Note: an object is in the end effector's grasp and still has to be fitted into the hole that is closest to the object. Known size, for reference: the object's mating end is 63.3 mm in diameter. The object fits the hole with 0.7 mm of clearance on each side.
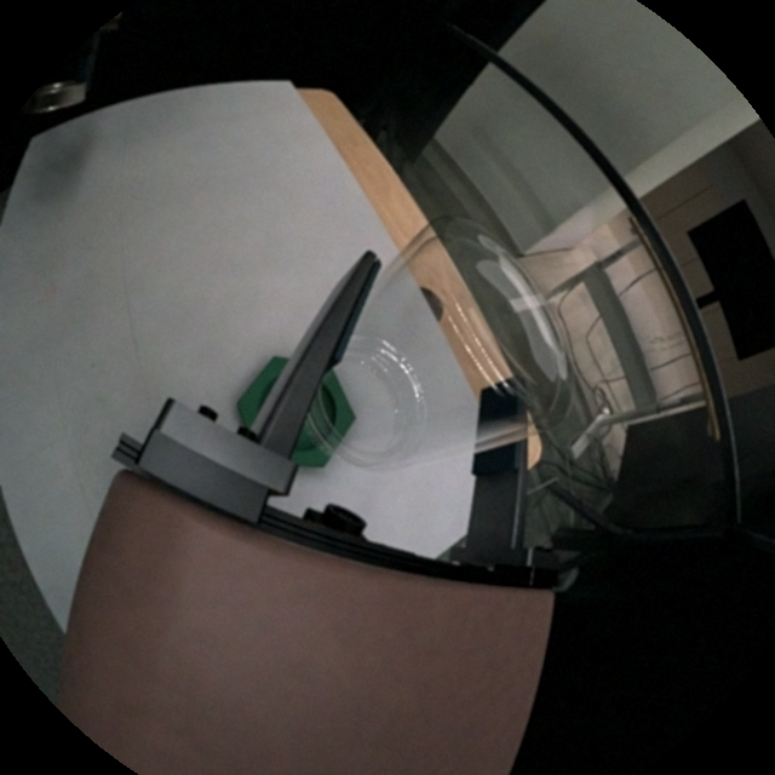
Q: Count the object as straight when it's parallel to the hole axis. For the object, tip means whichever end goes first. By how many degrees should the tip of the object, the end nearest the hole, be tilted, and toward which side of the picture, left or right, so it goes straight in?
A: 12° to the right

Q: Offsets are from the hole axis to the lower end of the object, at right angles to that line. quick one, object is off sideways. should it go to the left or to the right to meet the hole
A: to the left

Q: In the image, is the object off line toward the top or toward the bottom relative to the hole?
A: Toward the bottom

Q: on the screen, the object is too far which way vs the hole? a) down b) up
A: a

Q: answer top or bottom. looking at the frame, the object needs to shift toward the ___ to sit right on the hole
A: top

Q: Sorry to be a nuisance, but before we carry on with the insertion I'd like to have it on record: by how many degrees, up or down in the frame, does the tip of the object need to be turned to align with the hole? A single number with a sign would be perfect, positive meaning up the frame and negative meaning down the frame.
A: +8°
